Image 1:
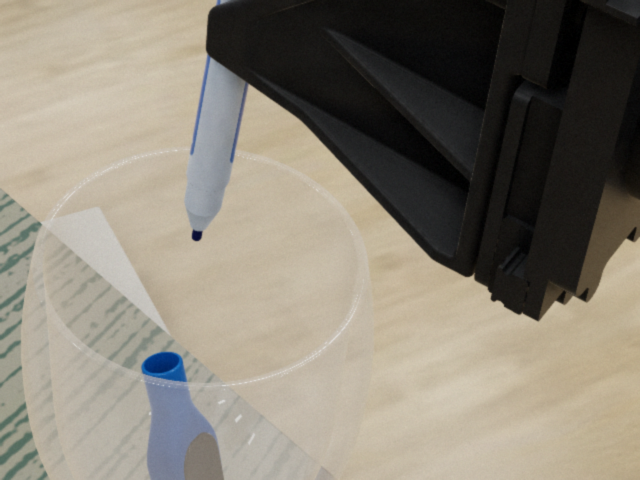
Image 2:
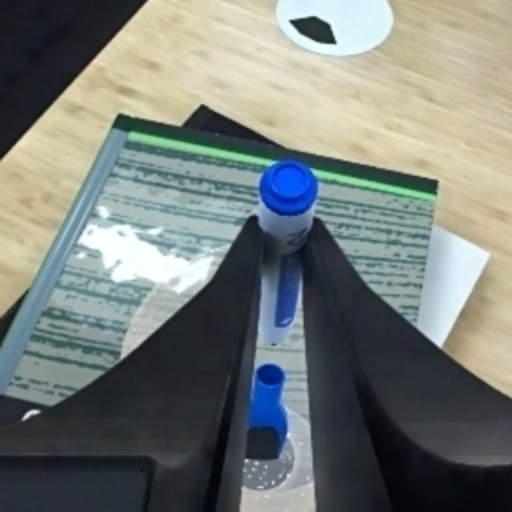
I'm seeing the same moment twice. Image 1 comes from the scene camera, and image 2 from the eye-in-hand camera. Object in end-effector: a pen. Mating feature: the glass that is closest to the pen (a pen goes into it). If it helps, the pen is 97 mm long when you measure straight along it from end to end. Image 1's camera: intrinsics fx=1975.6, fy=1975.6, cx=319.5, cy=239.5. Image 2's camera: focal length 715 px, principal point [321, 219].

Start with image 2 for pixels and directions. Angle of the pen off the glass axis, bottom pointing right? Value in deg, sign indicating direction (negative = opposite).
-1
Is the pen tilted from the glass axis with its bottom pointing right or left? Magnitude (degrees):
1° left
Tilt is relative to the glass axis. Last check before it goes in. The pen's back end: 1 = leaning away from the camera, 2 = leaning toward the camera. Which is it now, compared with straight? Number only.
2
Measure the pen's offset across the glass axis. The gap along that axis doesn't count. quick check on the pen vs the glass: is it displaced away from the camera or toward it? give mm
away from the camera, 4 mm
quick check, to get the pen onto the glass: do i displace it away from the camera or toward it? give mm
toward the camera, 4 mm
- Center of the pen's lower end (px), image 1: [196, 239]
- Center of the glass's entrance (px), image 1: [201, 260]
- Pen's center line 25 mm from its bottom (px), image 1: [209, 167]
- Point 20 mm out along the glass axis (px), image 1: [204, 200]
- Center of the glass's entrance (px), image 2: [259, 358]
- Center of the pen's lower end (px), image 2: [273, 342]
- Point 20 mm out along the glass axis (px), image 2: [259, 330]
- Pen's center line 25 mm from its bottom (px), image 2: [276, 314]
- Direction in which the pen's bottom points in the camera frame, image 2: [-0.09, 0.44, 0.89]
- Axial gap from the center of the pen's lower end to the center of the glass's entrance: 0.001 m
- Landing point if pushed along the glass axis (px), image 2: [273, 343]
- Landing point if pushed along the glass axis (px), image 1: [195, 242]
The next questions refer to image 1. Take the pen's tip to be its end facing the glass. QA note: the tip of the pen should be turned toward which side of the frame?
Right
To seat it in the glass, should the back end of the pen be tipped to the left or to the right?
left
